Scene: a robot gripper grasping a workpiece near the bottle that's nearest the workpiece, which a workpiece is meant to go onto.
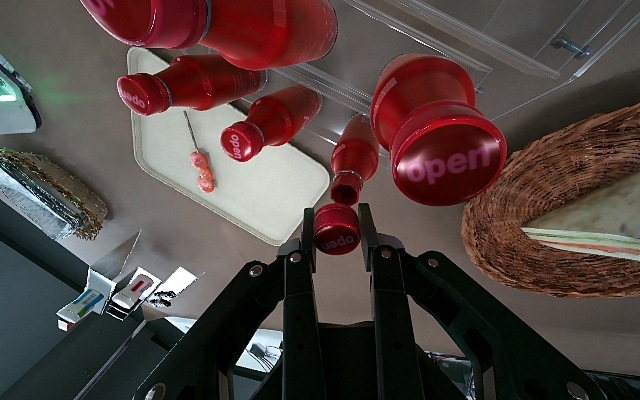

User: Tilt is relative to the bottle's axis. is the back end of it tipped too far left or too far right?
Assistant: right
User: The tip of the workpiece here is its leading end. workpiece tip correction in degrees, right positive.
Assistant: 13
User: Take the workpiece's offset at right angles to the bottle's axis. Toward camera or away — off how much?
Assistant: 4.0 mm toward the camera.
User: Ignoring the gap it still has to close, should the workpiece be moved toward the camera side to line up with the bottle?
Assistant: No
